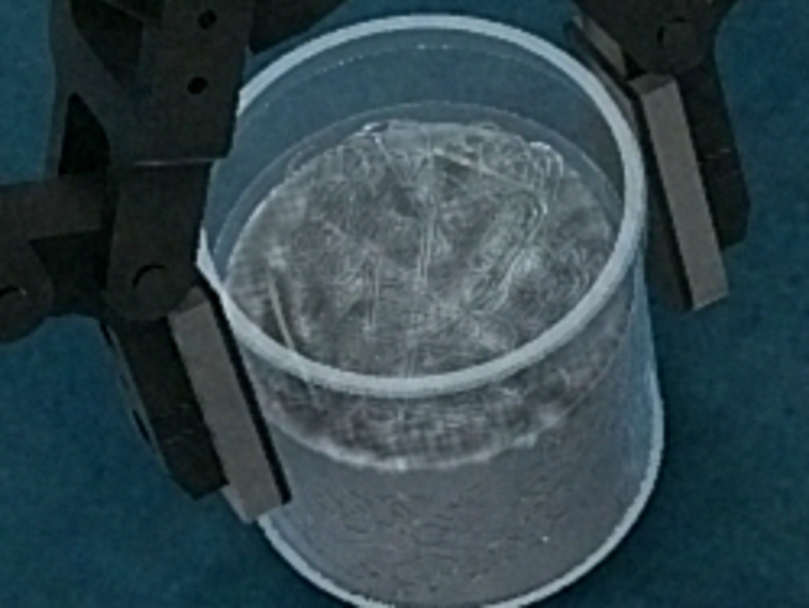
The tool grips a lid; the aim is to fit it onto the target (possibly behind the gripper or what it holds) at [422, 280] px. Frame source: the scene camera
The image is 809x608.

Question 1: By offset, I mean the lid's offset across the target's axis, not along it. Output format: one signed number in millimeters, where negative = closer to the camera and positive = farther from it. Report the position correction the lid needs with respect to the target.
2.5

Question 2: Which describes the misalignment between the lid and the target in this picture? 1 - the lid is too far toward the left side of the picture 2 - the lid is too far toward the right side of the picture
2

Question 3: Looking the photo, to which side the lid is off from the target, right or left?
Right
